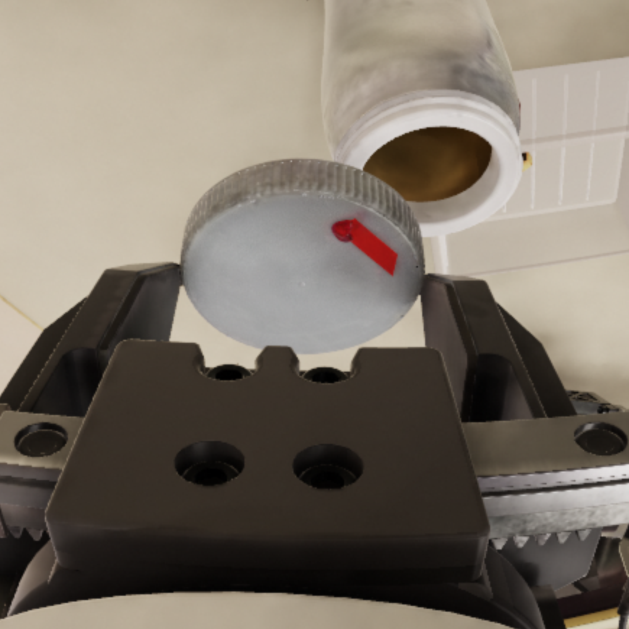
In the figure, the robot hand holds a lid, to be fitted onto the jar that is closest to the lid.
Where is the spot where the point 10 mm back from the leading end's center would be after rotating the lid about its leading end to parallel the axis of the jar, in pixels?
[302, 289]
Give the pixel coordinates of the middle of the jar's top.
[430, 180]
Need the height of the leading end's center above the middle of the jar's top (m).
0.023 m
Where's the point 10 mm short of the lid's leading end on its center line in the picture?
[302, 286]
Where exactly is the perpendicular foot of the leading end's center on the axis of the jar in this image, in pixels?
[441, 257]
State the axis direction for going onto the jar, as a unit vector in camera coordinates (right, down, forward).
[-0.05, -0.68, 0.73]
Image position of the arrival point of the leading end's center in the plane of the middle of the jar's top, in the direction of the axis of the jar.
[303, 172]
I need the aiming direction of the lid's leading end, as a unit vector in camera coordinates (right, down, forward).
[-0.05, -0.60, 0.80]
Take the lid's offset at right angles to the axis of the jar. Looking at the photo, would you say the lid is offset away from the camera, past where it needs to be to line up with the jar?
No
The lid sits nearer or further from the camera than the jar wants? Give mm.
Nearer, 5 mm.
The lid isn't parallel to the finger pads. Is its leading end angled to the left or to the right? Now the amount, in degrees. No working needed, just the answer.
left, 1°
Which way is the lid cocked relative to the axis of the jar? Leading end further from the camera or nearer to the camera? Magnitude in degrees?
further, 6°
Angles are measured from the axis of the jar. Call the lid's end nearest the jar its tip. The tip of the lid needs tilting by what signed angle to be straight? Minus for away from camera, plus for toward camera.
+6°
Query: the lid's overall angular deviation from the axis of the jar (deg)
6°
